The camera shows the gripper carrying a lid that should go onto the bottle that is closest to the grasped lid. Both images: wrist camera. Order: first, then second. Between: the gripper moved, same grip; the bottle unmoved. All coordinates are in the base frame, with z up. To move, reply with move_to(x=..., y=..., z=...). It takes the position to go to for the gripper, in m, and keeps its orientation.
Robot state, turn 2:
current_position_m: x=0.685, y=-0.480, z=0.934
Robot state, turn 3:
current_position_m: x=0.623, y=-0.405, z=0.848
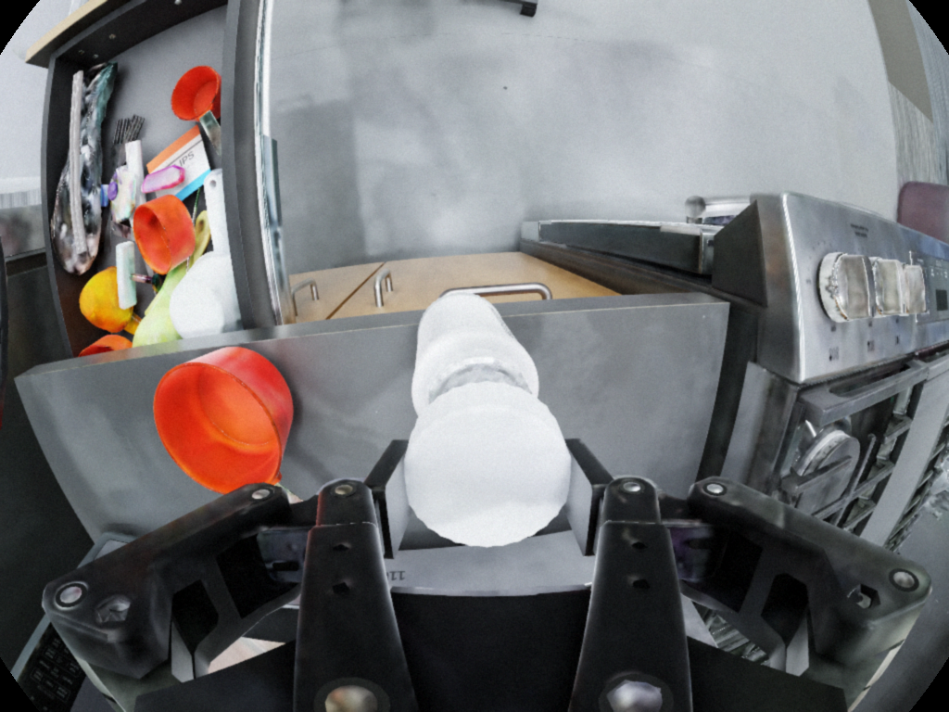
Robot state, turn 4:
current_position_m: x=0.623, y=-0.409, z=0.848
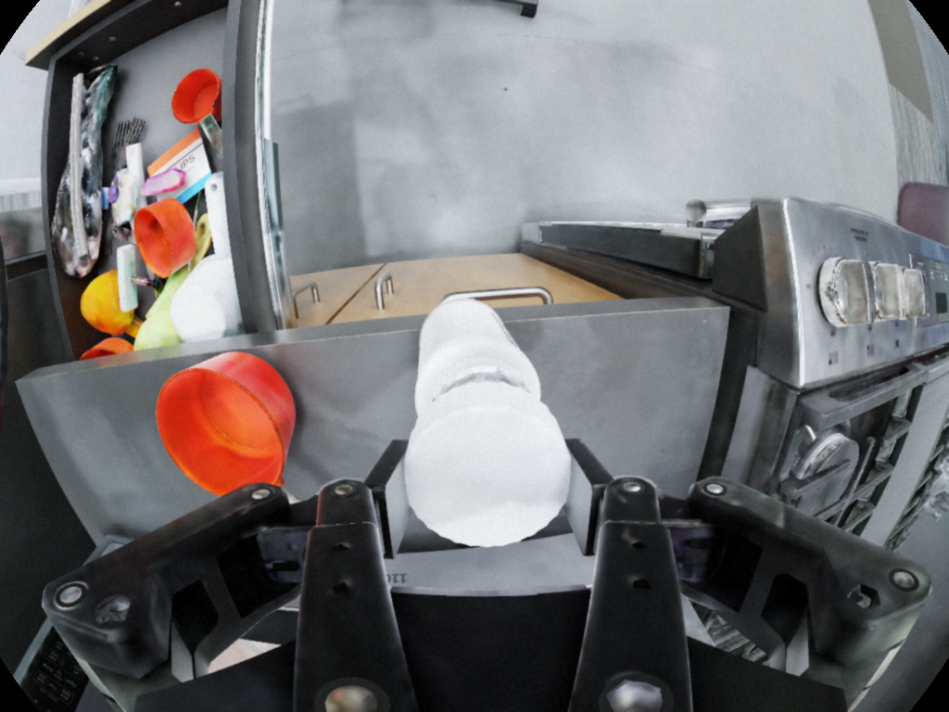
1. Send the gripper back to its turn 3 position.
move_to(x=0.623, y=-0.405, z=0.848)

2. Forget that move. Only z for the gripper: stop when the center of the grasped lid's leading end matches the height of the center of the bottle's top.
move_to(x=0.623, y=-0.409, z=0.826)
